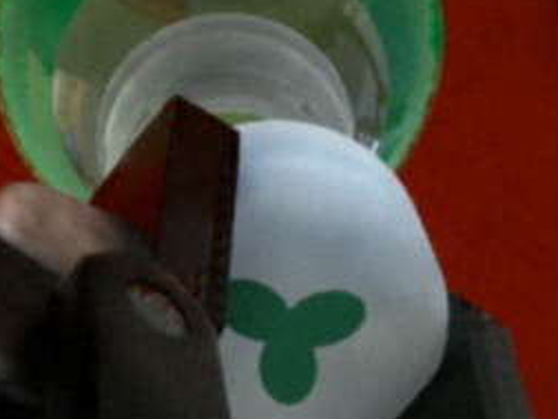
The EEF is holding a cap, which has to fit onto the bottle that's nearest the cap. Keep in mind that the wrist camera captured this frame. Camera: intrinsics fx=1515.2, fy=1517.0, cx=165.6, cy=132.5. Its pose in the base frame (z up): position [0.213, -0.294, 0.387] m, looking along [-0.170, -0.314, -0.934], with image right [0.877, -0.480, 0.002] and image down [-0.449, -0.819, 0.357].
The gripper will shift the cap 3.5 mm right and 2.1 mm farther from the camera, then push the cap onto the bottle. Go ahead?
No. That move goes the wrong way. Move the cap 3.5 mm left and 2.1 mm farther from the camera. Then slide it straight on.
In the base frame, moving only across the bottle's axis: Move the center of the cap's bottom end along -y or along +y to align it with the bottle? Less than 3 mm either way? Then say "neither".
neither
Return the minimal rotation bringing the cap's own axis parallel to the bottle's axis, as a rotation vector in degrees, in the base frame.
[1, -1, 0]
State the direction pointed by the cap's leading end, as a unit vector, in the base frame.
[-0.02, -0.03, -1.00]
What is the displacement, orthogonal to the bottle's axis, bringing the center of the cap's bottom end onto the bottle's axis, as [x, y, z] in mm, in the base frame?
[-4.0, -0.7, 0.0]
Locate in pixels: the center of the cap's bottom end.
x=272, y=259
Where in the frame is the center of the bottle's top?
x=231, y=197
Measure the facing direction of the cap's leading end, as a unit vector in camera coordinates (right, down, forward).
[-0.01, -0.33, 0.95]
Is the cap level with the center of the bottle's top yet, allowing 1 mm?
no
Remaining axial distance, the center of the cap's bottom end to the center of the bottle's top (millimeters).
21.6 mm
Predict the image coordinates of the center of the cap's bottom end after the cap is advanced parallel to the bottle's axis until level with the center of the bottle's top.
x=259, y=177
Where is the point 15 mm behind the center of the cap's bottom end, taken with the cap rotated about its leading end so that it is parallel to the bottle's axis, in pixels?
x=283, y=330
